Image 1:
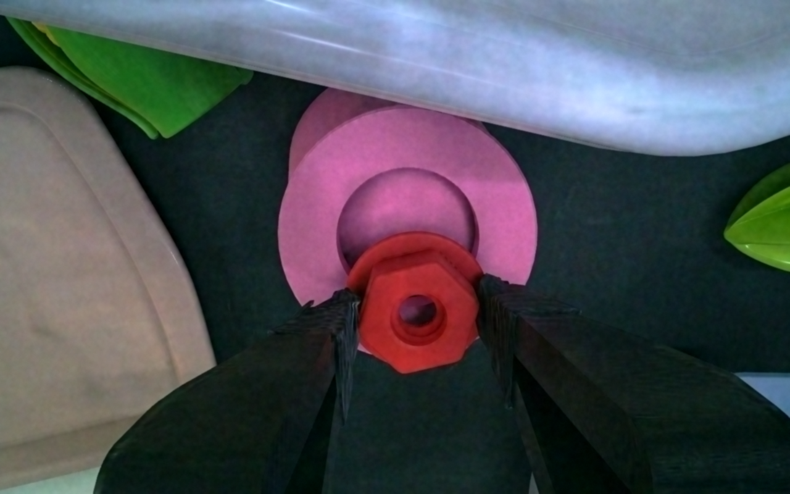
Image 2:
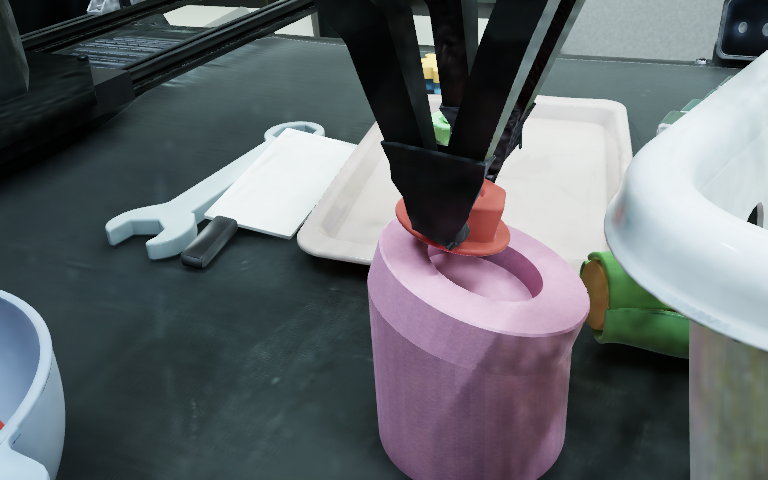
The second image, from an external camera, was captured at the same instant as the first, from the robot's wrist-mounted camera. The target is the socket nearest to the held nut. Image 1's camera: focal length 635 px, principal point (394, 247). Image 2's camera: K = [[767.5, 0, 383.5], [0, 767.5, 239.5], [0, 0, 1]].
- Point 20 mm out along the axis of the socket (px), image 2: (508, 206)
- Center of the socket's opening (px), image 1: (407, 239)
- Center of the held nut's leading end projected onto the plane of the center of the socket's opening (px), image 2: (443, 248)

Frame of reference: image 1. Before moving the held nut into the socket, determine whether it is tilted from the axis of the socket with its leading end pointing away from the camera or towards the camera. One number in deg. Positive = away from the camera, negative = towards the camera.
-2

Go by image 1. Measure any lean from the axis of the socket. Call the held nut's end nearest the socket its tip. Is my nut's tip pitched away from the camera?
No.
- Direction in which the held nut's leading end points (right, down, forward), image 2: [-0.23, 0.85, 0.48]
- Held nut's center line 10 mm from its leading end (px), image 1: (418, 315)
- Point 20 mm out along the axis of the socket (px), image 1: (410, 259)
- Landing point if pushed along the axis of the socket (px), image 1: (415, 289)
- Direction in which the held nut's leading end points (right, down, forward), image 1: [-0.01, -0.26, 0.97]

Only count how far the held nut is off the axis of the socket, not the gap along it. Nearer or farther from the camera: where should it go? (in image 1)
nearer

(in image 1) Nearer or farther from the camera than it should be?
farther
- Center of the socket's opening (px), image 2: (485, 264)
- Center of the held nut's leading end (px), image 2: (451, 225)
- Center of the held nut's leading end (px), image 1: (416, 299)
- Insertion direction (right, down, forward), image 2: [-0.26, 0.84, 0.48]
